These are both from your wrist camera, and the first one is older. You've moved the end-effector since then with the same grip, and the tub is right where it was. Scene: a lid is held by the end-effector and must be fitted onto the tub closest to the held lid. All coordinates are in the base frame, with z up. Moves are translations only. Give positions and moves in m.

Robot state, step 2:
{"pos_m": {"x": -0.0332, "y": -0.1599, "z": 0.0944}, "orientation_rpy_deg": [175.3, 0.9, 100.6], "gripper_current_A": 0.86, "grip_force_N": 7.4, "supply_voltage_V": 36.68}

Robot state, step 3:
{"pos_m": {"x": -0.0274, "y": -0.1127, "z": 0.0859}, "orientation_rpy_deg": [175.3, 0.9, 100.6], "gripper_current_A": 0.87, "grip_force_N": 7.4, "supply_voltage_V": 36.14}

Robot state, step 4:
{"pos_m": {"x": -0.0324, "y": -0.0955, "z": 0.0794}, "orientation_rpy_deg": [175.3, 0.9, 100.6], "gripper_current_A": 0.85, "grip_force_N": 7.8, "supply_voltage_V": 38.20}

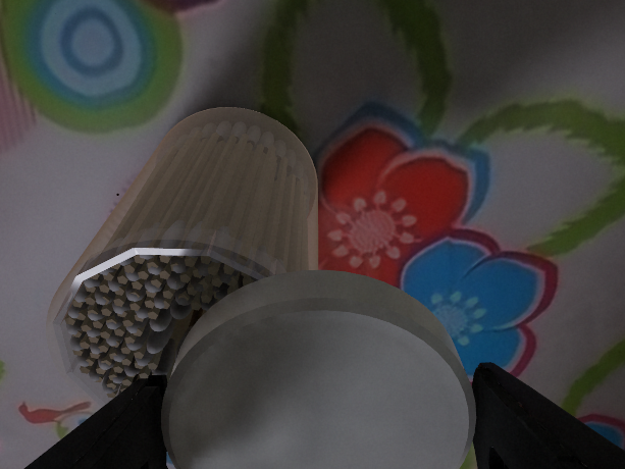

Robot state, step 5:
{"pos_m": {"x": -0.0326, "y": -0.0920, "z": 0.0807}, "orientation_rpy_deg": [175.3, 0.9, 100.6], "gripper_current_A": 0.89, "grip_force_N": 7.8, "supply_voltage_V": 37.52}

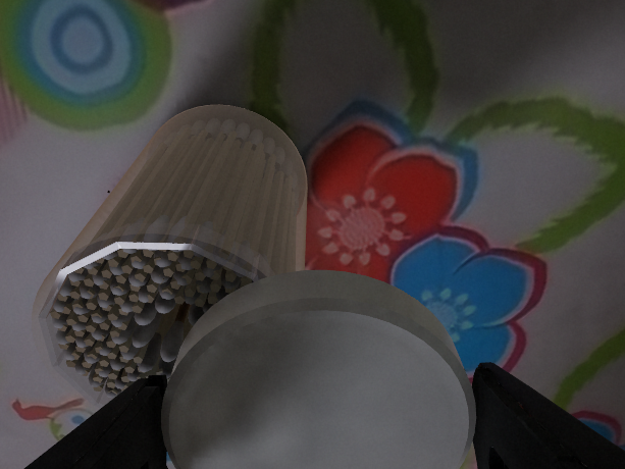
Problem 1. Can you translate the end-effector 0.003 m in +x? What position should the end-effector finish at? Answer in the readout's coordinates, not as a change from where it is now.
{"x": -0.0296, "y": -0.0920, "z": 0.0807}
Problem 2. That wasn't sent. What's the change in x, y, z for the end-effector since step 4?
{"x": -0.0002, "y": 0.0035, "z": 0.0013}
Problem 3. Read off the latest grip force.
7.8 N
